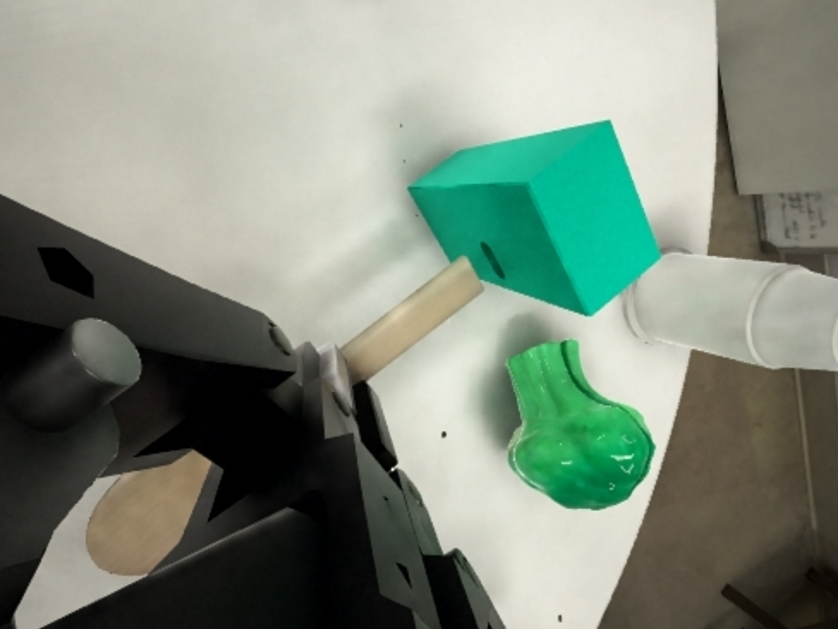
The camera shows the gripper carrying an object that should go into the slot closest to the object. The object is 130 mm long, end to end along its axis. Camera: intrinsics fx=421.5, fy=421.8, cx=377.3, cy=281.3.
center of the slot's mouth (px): (492, 260)
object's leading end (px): (474, 272)
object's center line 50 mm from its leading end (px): (345, 372)
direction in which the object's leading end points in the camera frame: [0.79, -0.59, 0.15]
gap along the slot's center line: 6.8 mm
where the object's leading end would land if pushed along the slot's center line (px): (491, 259)
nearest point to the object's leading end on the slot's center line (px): (476, 273)

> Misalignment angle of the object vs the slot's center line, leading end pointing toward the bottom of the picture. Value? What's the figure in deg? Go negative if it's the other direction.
0

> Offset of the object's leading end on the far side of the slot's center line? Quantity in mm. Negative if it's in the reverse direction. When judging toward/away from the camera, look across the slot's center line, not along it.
0.4

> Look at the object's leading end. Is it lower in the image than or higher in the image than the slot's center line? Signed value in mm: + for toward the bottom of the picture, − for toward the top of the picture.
-0.6
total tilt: 0°
